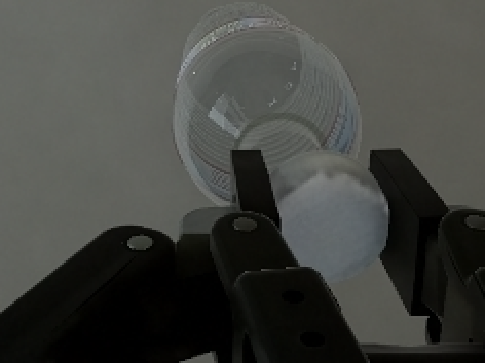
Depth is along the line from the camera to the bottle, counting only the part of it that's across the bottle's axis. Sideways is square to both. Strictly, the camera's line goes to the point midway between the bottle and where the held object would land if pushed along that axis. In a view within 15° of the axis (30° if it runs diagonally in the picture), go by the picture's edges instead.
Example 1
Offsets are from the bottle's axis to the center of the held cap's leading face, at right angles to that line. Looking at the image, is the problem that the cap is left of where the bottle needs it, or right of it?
It's right of it.
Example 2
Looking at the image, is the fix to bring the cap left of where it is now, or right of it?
The fix is to bring it left.
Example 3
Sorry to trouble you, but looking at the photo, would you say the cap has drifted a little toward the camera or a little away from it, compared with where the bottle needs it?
away
